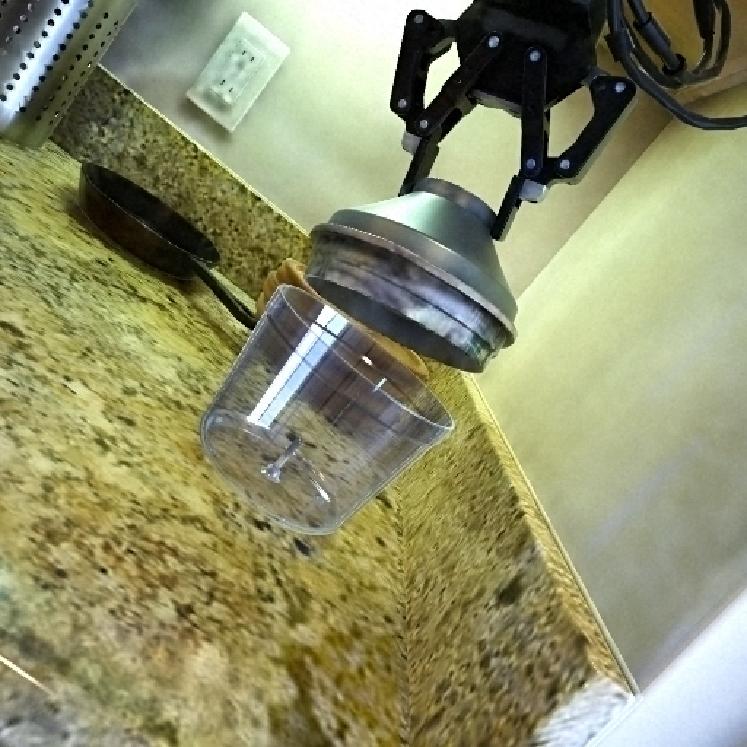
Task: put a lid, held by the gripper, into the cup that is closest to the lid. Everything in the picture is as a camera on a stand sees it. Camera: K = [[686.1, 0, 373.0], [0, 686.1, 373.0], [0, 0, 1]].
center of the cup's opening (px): (368, 355)
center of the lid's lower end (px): (391, 326)
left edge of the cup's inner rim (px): (284, 286)
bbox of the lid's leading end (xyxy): [303, 274, 482, 374]
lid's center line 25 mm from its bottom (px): (411, 290)
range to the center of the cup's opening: 41.7 cm
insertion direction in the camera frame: [-0.63, 0.76, 0.18]
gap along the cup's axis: 22 mm
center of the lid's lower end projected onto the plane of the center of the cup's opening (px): (368, 355)
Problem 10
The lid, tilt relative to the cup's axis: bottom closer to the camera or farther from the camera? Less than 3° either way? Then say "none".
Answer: closer
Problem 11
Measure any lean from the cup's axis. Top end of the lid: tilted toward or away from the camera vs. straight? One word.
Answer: away
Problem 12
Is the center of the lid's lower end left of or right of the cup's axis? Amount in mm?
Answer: 0 mm
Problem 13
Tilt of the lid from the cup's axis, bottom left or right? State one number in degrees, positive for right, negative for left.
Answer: 11
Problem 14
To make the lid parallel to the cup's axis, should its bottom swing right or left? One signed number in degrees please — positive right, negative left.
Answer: -11
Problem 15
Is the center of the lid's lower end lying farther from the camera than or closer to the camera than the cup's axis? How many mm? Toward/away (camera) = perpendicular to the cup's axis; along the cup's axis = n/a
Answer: Hard to tell from this view: probably between 14 mm closer and 8 mm farther. I'd look again from closer, or from another side.
